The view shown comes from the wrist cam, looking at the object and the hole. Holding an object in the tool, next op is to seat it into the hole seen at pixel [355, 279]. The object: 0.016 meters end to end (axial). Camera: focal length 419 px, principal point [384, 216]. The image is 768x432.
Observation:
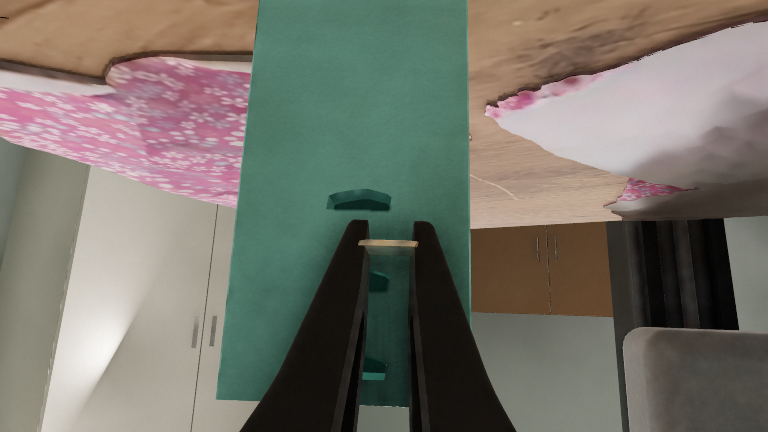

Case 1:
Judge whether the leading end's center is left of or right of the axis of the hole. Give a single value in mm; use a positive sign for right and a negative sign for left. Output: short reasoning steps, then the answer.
Leading end at [388, 252], hole at [355, 279]
Gap along the axis ≈ 9.9 mm
Pushed straight in, it lands at [389, 258]
Its miss has a component of 33.7 px right
Scale that way ≈ 4.54 px/mm
Offset = 33.7 / 4.54 = 7.4 mm
Final answer: +7.4

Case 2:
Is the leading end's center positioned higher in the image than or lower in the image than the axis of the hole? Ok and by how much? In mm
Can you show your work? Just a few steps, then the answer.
Leading end at [388, 252], hole at [355, 279]
Gap along the axis ≈ 9.9 mm
Pushed straight in, it lands at [389, 258]
Its miss has a component of 21.1 px up in the image
Scale that way ≈ 4.56 px/mm
Offset = 21.1 / 4.56 = 4.6 mm
Final answer: higher, 4.6 mm
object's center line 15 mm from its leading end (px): [388, 243]
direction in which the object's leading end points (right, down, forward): [0.02, 0.19, 0.98]
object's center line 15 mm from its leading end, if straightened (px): [387, 241]
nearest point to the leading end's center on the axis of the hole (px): [350, 276]
